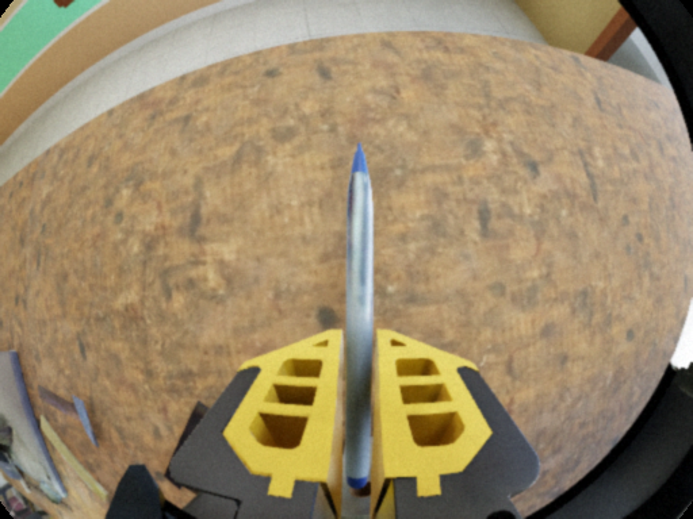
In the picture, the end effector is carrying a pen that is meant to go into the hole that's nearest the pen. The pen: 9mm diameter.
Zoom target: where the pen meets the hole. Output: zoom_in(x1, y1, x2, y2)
zoom_in(310, 379, 450, 519)
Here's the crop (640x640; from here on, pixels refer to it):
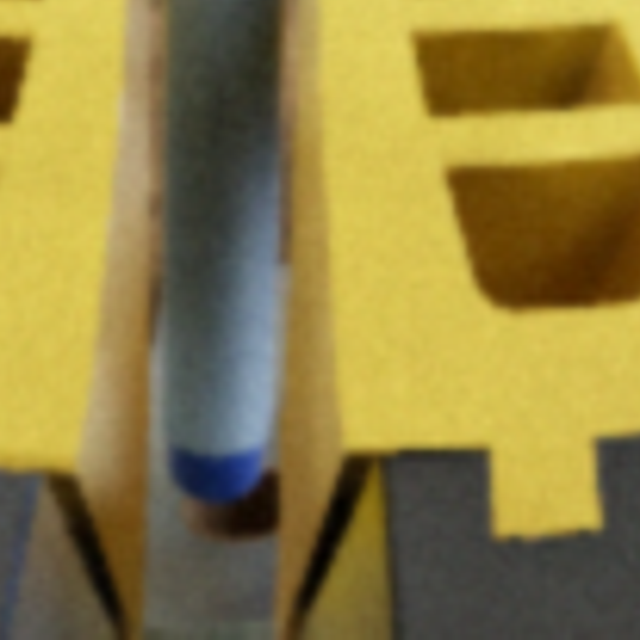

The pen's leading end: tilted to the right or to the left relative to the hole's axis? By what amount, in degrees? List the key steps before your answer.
Leading end at [214, 483]
30 mm back along its center line: [220, 208]
If it were straight, that would be at [159, 207]
The difference has a component of 60.4 px to the right
At about 12.59 px/mm, that's 60.4 / 12.59 = 4.8 mm
Its back end leans asin(4.8 / 30) = 9° that way, so its leading end points to the left
So: left, 9°

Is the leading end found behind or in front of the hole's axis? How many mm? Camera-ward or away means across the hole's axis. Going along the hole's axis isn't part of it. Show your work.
Leading end at [214, 483], hole at [247, 503]
Gap along the axis ≈ 2.3 mm
Pushed straight in, it lands at [218, 500]
Its miss has a component of 7.2 px away from the viewer
Scale that way ≈ 6.45 px/mm
Offset = 7.2 / 6.45 = 1.1 mm
So: behind, 1.1 mm

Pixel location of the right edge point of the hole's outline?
[307, 491]

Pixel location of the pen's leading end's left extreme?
[169, 485]

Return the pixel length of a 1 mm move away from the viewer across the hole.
6.5

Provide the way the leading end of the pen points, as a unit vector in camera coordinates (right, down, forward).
[0.00, 1.00, -0.07]

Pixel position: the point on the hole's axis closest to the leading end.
[244, 485]
